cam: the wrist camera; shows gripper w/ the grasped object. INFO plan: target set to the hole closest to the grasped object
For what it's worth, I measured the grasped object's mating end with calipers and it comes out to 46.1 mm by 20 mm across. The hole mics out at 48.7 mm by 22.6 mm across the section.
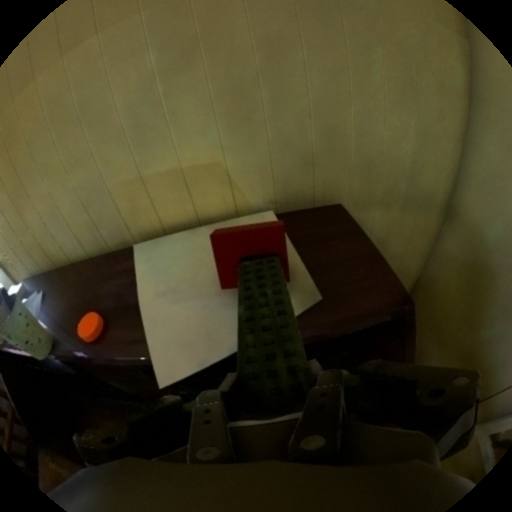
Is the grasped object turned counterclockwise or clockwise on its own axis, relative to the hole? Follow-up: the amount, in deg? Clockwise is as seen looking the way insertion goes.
Counterclockwise, 3°

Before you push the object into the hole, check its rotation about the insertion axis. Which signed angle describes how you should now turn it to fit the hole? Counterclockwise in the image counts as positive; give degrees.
-3°

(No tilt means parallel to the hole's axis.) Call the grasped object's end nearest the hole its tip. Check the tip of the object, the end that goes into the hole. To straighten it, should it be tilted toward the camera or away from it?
Away from it

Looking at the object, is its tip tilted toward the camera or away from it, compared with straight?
toward

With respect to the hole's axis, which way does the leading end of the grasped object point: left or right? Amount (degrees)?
Left, 6°

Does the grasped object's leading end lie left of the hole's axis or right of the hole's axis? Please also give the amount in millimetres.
Left, 0.2 mm

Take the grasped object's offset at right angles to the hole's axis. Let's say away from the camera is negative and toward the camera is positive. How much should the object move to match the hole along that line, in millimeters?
-2.8 mm

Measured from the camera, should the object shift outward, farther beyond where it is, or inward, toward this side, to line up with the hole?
Outward

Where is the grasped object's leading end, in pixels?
(259, 265)

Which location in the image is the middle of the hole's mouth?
(260, 263)

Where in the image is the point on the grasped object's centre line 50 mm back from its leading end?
(263, 293)

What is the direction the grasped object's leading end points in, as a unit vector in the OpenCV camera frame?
[-0.05, -0.50, 0.86]

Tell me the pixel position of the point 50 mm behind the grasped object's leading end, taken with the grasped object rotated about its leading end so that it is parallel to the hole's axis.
(258, 285)

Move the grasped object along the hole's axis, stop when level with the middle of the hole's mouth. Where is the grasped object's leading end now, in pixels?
(260, 261)
